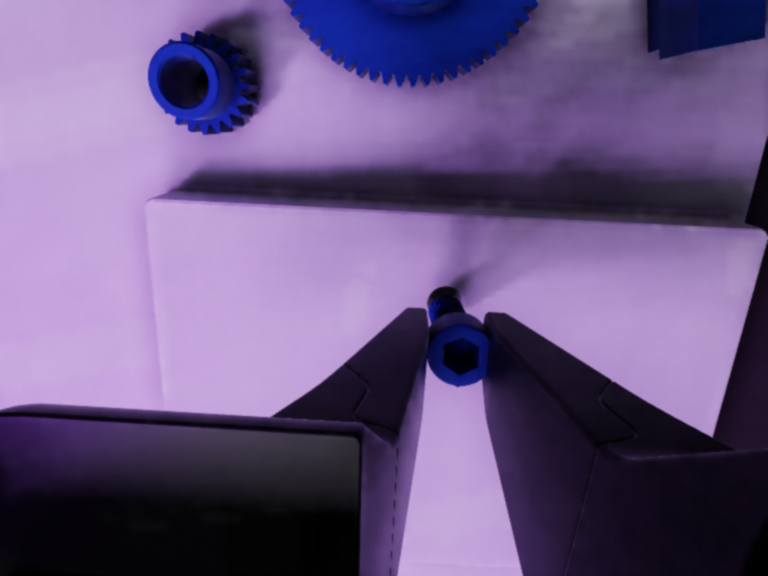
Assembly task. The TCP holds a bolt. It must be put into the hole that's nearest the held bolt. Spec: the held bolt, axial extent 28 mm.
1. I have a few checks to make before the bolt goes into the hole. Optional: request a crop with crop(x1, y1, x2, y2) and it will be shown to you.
crop(380, 250, 500, 370)
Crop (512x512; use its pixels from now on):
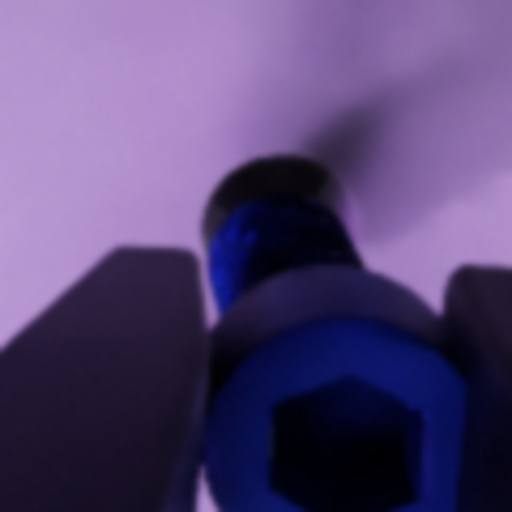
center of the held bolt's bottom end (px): (280, 260)
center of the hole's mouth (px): (280, 229)
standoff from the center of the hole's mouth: 5.2 mm
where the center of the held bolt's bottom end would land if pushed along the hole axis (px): (273, 229)

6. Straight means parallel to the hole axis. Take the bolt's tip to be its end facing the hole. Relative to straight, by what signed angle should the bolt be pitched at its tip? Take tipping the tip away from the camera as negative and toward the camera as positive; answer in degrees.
+3°
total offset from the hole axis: 0.4 mm
